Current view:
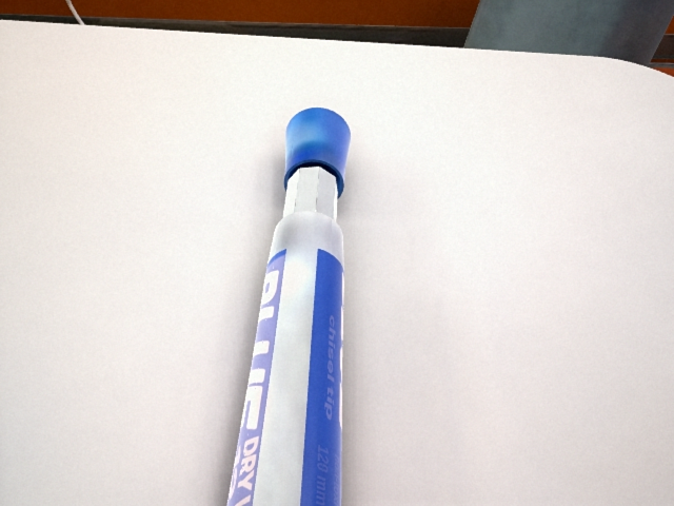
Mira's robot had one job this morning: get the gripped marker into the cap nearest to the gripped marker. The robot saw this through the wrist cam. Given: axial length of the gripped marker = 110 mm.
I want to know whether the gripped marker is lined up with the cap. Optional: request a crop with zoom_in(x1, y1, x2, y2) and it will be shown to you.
zoom_in(220, 100, 420, 300)
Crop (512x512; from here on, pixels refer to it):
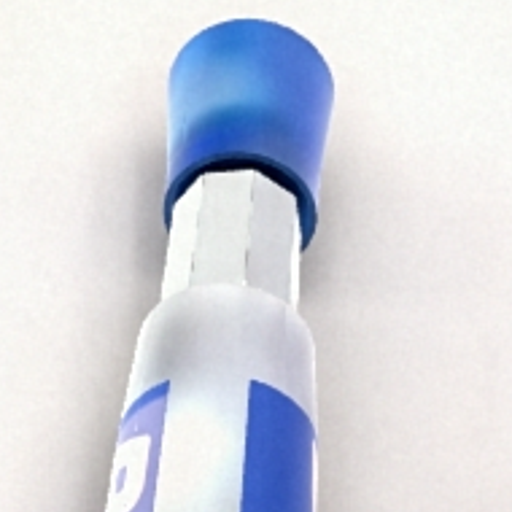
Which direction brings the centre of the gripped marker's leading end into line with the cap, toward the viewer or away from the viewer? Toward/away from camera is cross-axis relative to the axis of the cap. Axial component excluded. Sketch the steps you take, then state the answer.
Leading end at [237, 220], cap at [240, 216]
Gap along the axis ≈ 2.9 mm
Pushed straight in, it lands at [239, 203]
Its miss has a component of 12.3 px toward the viewer
Scale that way ≈ 7.93 px/mm
Offset = 12.3 / 7.93 = 1.6 mm
Answer: away
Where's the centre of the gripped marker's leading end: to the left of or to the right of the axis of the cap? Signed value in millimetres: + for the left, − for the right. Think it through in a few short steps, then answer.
Leading end at [237, 220], cap at [240, 216]
Gap along the axis ≈ 2.9 mm
Pushed straight in, it lands at [239, 203]
Its miss has a component of 1.7 px to the left
Scale that way ≈ 9.84 px/mm
Offset = 1.7 / 9.84 = 0.2 mm
Answer: 0.2
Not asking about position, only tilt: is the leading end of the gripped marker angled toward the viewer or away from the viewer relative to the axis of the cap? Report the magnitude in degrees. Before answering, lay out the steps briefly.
If it were straight, the gripped marker would be seen about 37° from end-on
It's seen about 38° from end-on
Its tail end leans 38 - 37 = 1° away from the viewer, so its leading end points toward the viewer
Answer: 1° toward
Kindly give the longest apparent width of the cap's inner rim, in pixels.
139
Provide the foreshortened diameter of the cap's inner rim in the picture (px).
110
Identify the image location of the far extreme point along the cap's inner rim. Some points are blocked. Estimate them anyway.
[235, 270]
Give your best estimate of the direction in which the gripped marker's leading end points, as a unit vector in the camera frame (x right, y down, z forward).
[0.03, -0.70, 0.71]
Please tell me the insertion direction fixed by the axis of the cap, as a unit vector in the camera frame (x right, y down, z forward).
[0.03, -0.69, 0.72]
